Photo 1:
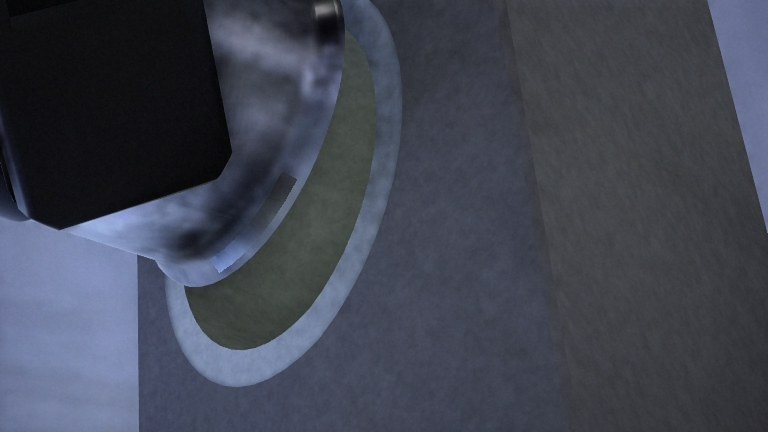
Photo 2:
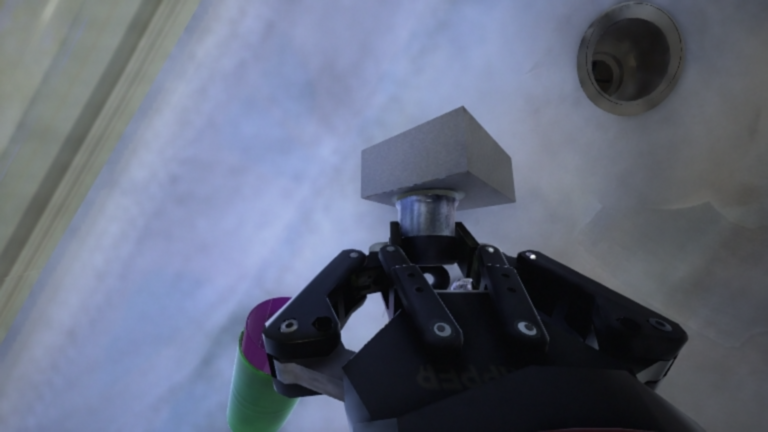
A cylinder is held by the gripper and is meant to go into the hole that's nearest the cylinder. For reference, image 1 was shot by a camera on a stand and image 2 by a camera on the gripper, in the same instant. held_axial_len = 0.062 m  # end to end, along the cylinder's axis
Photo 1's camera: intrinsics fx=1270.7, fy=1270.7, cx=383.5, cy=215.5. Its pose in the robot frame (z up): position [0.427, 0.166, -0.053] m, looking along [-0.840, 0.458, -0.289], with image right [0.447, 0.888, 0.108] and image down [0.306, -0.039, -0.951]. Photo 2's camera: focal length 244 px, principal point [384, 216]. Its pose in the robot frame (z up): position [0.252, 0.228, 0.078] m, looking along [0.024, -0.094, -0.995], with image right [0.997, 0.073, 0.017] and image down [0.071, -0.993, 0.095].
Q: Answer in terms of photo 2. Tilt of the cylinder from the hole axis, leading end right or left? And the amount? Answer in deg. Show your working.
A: Leading end at [426, 203]
30 mm back along its center line: [426, 247]
If it were straight, that would be at [428, 247]
The difference has a component of 1.1 px left
At about 1.53 px/mm, that's 1.1 / 1.53 = 0.7 mm
Its back end leans asin(0.7 / 30) = 1° that way, so its leading end points right
So: Right, 1 degree
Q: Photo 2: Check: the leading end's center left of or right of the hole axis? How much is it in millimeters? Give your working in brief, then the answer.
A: Leading end at [426, 203], hole at [426, 198]
Gap along the axis ≈ 5.4 mm
Pushed straight in, it lands at [426, 196]
Its miss has a component of 0.5 px left
Scale that way ≈ 1.44 px/mm
Offset = 0.5 / 1.44 = 0.3 mm
So: Left, 0.3 mm
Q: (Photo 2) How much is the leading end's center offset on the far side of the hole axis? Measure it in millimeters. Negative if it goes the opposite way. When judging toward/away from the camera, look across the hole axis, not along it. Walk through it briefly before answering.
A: Photo 2: leading end at [426, 203], hole at [426, 198]
Photo 1: leading end at [242, 124], hole at [268, 182]
Let g be the gap along the axis, d the offset away from photo 2's camera, and s the offset to the right in photo 2
s ≈ -0.3 mm
In photo 2 it looks 3.7 mm out along the axis: 0.97 g + 0.25 d = 3.7
In photo 1 it looks -6.1 mm across the axis (down is positive): 1.0 d - 0.03 s = -6.1
Solving: g = 5.4 mm, d = -6.1 mm
So: -6.1
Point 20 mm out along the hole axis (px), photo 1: [124, 144]
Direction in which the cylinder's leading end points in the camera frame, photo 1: [0.79, 0.27, 0.56]
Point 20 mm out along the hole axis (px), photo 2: [427, 225]
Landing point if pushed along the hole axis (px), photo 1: [278, 135]
